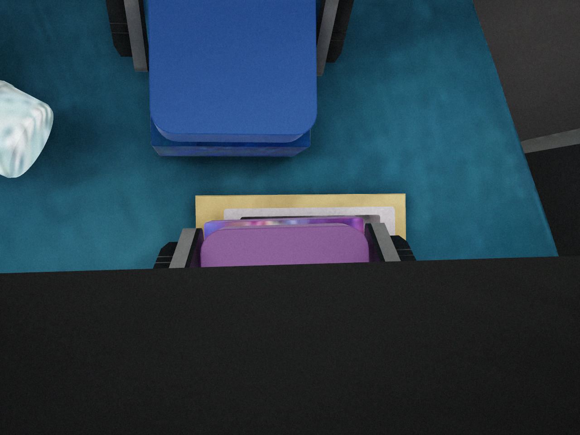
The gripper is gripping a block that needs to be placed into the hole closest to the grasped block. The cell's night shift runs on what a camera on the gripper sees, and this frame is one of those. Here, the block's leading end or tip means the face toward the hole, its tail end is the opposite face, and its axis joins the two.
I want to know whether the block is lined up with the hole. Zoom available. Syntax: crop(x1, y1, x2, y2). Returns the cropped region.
crop(90, 60, 440, 410)
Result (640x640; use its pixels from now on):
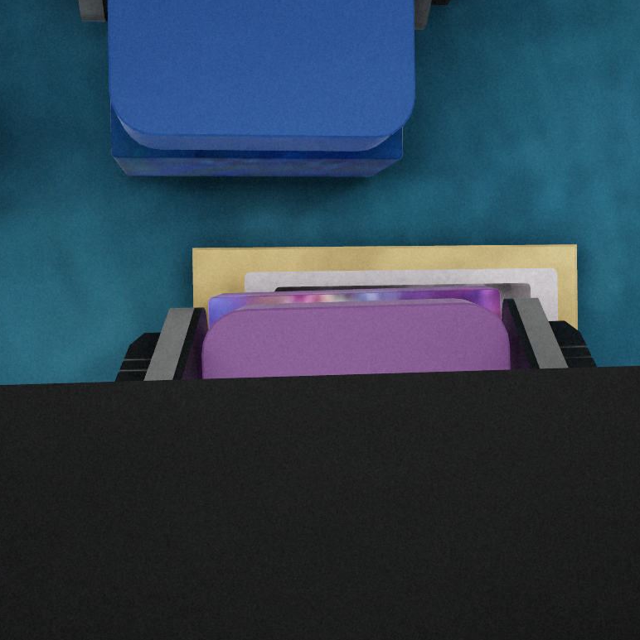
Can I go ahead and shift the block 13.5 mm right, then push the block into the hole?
Not yet. Swing the block's tail end 9 degrees right, pivoting on its leading end. Then make that move, and guide it straight in.
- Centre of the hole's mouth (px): (406, 351)
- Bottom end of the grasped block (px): (355, 356)
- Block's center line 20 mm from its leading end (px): (356, 366)
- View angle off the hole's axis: 13 degrees
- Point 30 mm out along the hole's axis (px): (436, 363)
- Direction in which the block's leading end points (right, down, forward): [-0.01, -0.03, 1.00]
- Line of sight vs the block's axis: 6 degrees
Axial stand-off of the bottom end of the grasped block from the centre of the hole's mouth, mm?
Hard to tell when looking along the axis: about 2 to 26 mm. A side view would settle it.
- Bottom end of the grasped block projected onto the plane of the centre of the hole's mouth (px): (350, 354)
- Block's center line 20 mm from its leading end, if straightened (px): (371, 365)
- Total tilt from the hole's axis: 9 degrees
